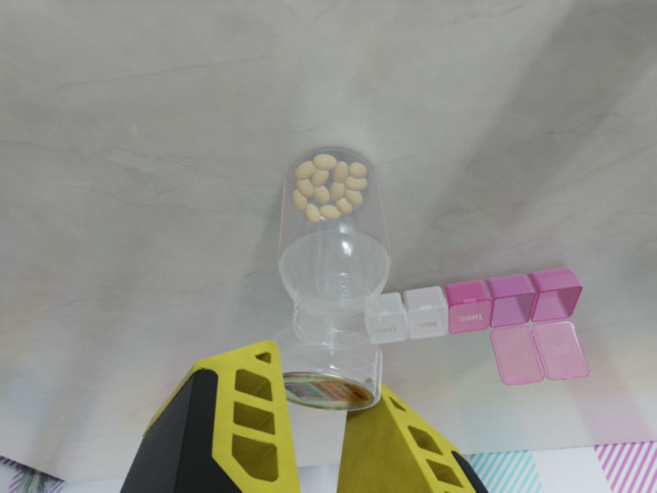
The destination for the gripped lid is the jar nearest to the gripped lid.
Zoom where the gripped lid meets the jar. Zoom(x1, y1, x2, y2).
zoom(210, 220, 430, 440)
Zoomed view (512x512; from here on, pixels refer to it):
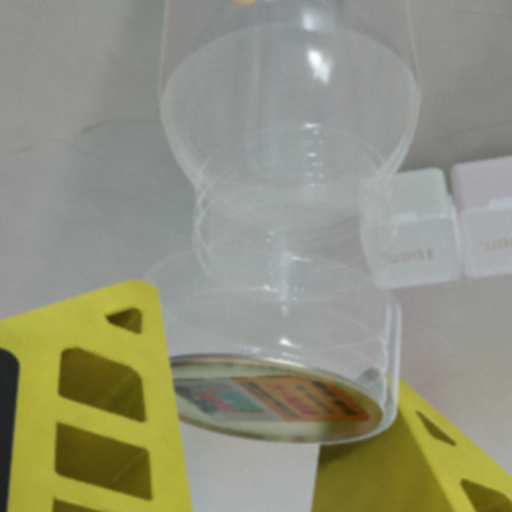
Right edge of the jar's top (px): (395, 253)
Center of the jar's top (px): (296, 256)
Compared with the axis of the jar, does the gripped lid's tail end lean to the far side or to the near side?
Far side
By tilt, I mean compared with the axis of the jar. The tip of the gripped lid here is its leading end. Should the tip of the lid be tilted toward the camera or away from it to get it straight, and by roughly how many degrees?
Away from the camera, 6°
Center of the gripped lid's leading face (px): (270, 303)
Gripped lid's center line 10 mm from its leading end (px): (262, 370)
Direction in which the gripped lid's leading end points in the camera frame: [0.12, -0.80, 0.59]
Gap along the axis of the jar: 15 mm
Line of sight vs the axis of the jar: 59°
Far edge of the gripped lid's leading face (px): (275, 350)
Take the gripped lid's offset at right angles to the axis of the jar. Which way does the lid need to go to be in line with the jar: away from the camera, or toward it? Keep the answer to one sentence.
It needs to go away from the camera.
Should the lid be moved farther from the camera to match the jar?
Yes
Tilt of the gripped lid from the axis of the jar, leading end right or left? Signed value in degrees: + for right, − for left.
8
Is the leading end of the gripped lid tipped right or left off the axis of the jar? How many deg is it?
Right, 8°
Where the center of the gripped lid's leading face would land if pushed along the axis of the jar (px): (268, 219)
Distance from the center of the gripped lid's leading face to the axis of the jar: 12 mm
